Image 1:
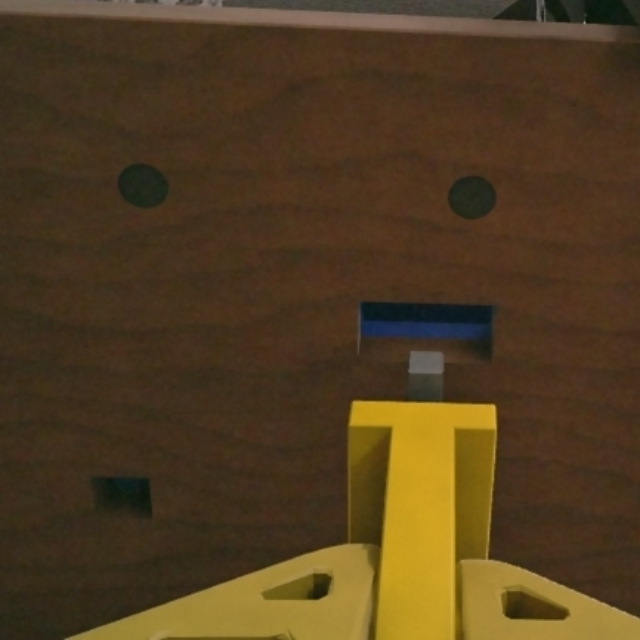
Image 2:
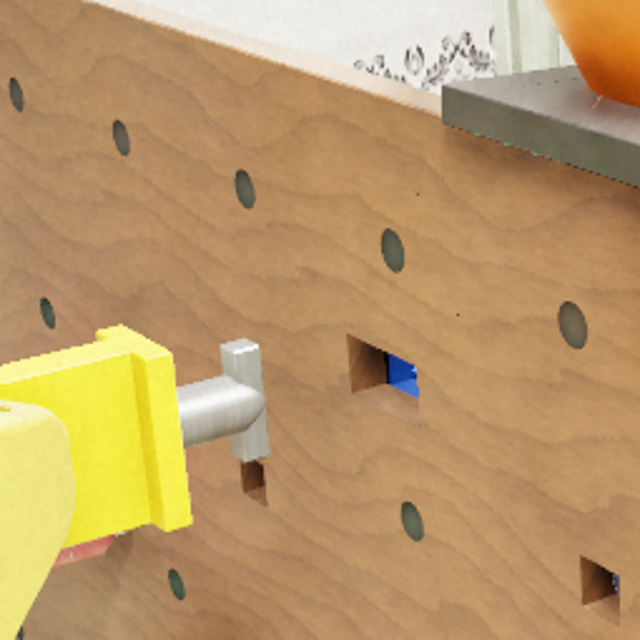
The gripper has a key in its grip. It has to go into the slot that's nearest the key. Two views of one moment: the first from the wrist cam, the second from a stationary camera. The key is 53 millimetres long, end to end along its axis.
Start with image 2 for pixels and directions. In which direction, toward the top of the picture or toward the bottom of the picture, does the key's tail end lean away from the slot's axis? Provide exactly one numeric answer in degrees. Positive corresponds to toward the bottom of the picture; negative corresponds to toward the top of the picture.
0
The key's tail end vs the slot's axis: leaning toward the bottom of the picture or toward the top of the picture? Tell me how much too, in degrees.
0 deg
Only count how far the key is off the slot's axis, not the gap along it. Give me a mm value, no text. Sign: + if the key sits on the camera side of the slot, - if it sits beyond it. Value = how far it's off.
0.8
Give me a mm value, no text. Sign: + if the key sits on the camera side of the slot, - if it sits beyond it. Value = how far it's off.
0.8
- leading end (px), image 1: (423, 408)
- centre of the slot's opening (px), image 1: (426, 332)
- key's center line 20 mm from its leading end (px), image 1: (418, 533)
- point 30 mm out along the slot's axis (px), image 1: (423, 487)
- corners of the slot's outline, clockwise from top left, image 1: (358, 302), (496, 306), (491, 362), (358, 359)
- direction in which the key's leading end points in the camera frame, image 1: [-0.03, -0.45, 0.89]
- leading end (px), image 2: (258, 397)
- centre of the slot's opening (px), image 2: (383, 380)
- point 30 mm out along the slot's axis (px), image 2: (191, 434)
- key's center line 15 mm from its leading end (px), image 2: (157, 424)
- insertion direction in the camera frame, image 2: [0.78, -0.28, 0.56]
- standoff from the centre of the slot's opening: 19.5 mm
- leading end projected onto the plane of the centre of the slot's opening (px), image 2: (381, 363)
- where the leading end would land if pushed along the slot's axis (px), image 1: (425, 317)
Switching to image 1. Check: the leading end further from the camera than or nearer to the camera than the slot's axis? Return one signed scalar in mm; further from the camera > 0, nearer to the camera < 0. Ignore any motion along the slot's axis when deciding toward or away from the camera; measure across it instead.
-2.4
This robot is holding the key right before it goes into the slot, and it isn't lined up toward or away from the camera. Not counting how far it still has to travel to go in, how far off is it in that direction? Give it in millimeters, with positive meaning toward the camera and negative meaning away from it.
+2.4 mm
